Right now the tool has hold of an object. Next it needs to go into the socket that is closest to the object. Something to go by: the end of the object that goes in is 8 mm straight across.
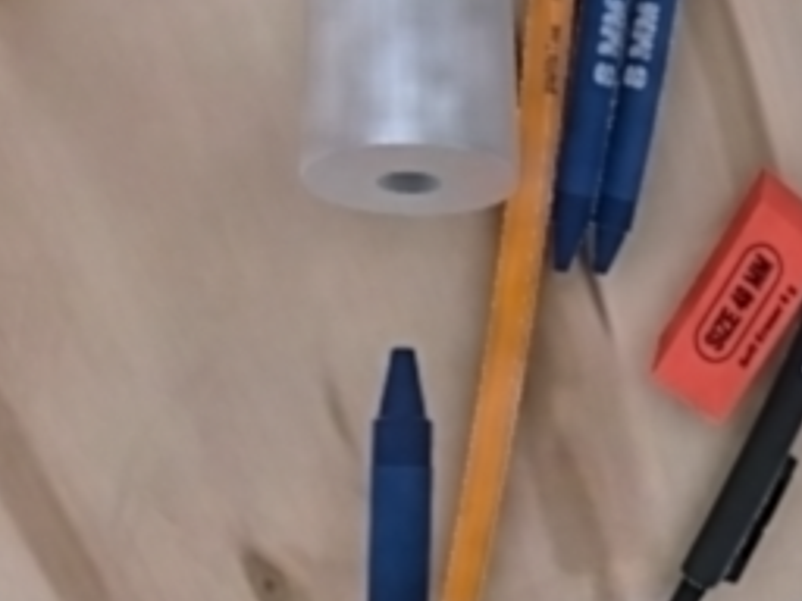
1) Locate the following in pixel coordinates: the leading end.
(403, 347)

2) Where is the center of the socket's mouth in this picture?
(409, 183)

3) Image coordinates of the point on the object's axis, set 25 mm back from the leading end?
(399, 545)

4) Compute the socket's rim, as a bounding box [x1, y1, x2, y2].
[375, 171, 443, 193]

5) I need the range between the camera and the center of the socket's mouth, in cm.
11.3 cm

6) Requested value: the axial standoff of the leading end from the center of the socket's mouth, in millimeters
22.7 mm

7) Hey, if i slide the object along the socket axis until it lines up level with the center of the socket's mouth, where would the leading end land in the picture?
(405, 178)

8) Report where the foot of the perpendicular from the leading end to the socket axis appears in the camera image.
(407, 349)

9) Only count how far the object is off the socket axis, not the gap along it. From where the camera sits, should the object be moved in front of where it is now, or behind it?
behind
